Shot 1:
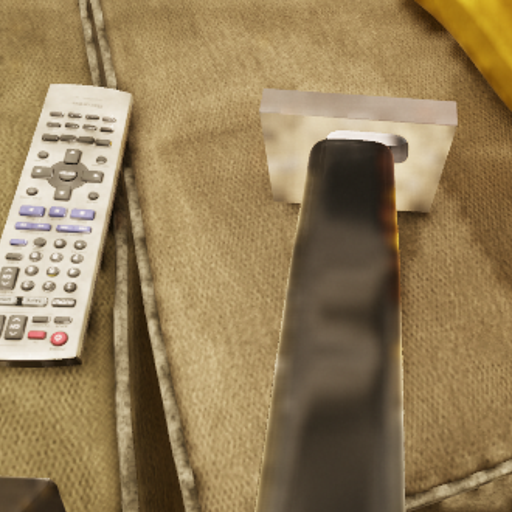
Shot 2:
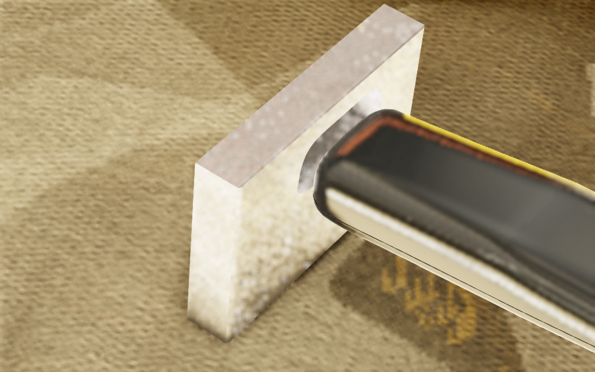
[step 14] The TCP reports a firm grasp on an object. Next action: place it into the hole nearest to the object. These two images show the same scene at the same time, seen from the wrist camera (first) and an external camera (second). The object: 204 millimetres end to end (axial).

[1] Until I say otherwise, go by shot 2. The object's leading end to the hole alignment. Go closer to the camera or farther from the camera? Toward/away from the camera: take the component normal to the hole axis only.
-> Farther
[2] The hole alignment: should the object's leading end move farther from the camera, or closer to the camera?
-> Farther
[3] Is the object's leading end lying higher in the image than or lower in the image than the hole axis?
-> Lower
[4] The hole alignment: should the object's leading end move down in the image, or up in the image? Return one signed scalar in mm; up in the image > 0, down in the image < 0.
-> 3
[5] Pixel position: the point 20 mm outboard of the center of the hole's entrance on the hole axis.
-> (394, 169)
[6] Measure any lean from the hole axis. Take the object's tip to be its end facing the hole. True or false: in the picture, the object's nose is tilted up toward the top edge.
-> False
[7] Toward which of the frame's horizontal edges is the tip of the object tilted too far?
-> Toward the bottom edge
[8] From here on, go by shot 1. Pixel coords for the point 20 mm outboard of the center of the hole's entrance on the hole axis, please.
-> (364, 179)
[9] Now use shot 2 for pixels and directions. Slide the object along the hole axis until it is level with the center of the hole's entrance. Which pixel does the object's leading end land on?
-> (328, 144)
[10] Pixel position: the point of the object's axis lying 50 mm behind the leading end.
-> (483, 217)
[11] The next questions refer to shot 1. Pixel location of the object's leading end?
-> (352, 151)
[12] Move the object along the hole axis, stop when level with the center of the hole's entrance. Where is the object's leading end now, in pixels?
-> (352, 143)
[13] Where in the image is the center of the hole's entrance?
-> (366, 148)
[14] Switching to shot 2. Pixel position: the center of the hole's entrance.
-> (341, 139)
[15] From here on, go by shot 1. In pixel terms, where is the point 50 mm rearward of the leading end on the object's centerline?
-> (347, 226)
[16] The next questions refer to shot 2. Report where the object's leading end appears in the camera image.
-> (343, 152)
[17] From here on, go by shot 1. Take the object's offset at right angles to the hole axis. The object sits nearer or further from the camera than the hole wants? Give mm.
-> Nearer, 3 mm.
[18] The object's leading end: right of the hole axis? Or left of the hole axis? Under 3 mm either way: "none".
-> Left
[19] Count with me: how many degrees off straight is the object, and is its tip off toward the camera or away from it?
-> 6 degrees, away from the camera.
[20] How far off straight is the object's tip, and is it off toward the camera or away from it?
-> 6°, away from the camera
